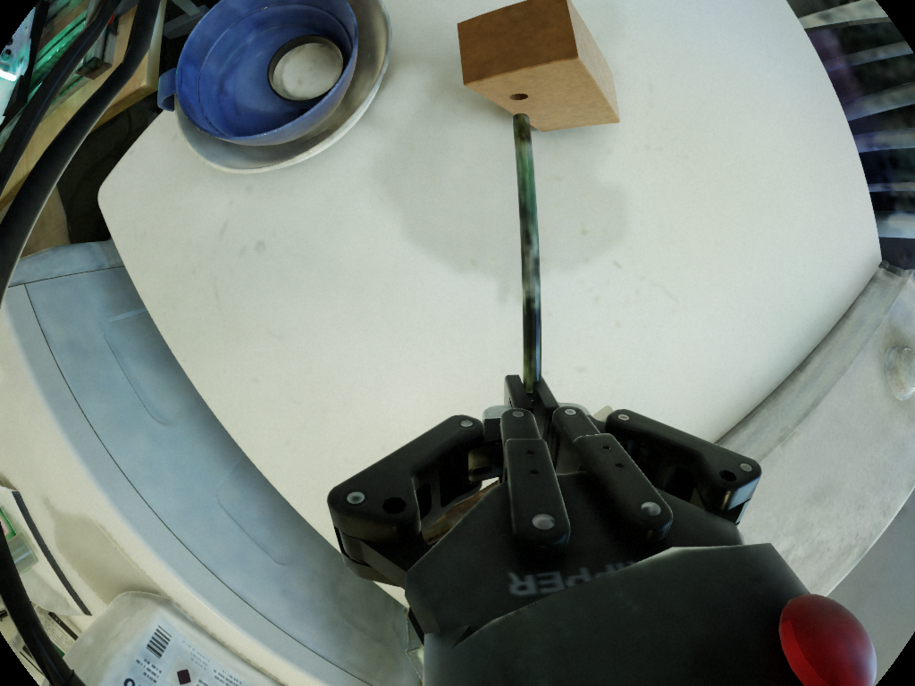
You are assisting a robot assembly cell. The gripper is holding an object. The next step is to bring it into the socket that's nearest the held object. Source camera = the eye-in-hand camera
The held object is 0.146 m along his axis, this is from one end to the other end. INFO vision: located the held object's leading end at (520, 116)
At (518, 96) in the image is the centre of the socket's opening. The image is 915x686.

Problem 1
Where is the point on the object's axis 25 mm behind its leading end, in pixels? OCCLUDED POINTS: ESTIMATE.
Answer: (524, 160)

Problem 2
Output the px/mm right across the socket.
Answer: 2.1

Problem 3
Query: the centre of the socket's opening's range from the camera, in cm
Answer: 19.4 cm

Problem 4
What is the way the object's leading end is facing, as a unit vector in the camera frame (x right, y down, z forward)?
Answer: [-0.02, -1.00, -0.06]

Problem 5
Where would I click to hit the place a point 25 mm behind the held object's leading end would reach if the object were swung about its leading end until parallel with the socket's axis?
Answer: (525, 164)

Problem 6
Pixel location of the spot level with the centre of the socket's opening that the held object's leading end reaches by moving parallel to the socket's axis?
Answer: (518, 98)

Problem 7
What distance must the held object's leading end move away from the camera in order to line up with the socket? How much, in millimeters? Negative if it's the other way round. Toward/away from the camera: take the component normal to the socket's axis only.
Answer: -1.8

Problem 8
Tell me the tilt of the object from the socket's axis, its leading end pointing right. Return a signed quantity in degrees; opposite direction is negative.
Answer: +1

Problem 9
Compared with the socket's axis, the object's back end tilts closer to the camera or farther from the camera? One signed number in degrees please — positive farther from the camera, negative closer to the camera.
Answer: -12

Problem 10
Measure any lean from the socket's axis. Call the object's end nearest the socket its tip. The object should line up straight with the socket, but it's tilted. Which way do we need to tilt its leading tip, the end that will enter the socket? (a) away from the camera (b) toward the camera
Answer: b

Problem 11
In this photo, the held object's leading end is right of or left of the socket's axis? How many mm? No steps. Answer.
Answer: 0.4 mm left
